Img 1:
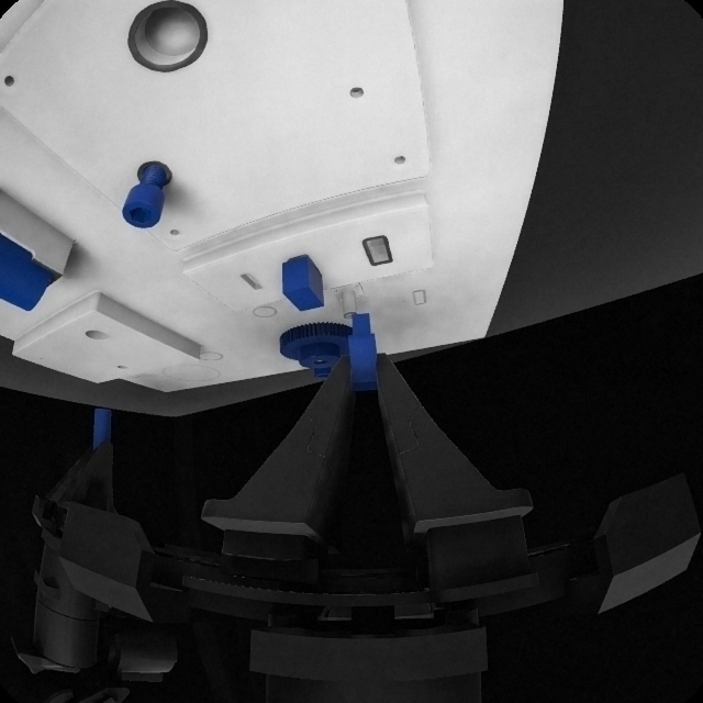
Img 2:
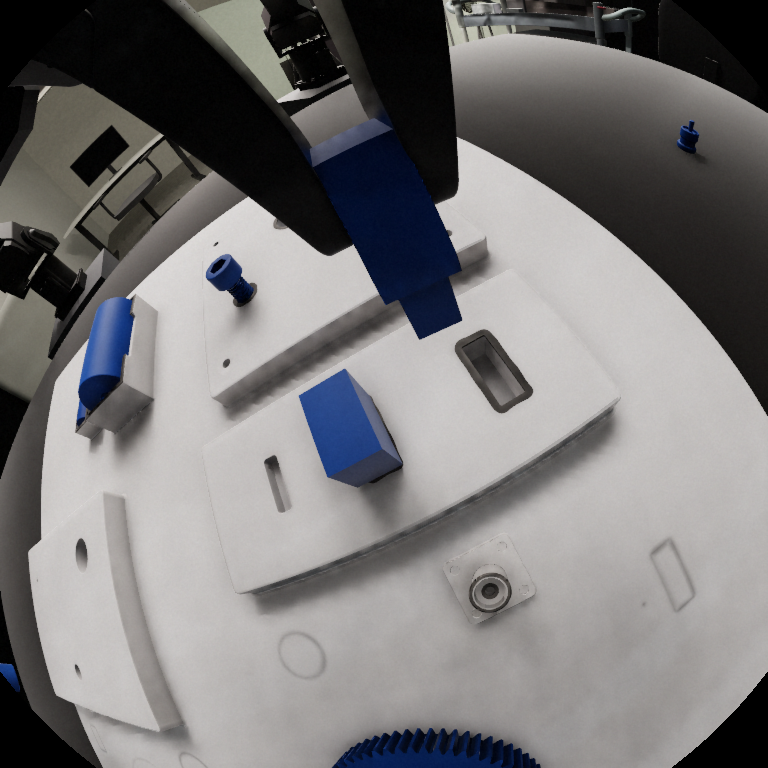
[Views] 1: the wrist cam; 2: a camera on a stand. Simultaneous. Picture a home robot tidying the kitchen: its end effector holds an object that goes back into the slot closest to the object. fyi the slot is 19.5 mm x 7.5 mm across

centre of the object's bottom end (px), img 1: [362, 325]
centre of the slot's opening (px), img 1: [378, 251]
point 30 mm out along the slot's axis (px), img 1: [388, 309]
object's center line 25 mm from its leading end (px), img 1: [365, 382]
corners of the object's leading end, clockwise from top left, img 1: [351, 314], [369, 313], [372, 335], [356, 336]
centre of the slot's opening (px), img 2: [492, 368]
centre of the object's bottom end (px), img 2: [421, 291]
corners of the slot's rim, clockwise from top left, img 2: [460, 347], [484, 334], [526, 391], [500, 406]
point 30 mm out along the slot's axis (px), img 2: [489, 291]
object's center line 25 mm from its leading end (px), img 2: [352, 149]
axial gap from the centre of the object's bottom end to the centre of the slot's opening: 35.9 mm
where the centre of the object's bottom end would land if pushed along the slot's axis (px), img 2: [449, 383]
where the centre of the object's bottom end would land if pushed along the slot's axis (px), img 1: [353, 254]
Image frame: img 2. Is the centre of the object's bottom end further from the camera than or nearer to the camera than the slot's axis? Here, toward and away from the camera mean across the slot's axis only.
nearer
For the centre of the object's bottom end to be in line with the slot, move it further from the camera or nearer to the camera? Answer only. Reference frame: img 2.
further
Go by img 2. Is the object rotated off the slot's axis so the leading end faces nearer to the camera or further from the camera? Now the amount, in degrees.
nearer, 6 degrees
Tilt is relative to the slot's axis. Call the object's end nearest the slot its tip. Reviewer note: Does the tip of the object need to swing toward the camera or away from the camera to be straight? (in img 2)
The tip needs to swing 6° away from the camera.
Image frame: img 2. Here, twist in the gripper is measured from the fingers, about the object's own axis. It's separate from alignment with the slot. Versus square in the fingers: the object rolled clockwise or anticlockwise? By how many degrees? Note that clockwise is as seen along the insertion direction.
anticlockwise, 1 degree
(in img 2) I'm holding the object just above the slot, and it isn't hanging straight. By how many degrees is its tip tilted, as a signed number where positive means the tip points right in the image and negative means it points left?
5°
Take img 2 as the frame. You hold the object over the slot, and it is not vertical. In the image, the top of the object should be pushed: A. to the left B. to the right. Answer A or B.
B
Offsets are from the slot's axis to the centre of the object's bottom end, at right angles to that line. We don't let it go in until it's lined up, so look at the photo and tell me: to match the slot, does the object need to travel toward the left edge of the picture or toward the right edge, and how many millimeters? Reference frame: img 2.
Toward the right edge, 11.3 mm
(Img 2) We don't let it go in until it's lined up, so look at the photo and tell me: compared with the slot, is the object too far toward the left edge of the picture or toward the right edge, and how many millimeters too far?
Toward the left edge, 11.3 mm
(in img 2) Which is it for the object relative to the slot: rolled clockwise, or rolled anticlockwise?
clockwise
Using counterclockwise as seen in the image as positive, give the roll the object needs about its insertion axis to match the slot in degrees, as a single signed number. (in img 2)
8
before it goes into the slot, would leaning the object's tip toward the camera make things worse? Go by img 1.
no
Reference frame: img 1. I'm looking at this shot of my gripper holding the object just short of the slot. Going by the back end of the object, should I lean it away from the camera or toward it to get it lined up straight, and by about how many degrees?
Away from the camera, 7°
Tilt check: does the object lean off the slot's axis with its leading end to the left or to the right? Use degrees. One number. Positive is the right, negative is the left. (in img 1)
3
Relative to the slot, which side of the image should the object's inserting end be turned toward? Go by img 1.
Left
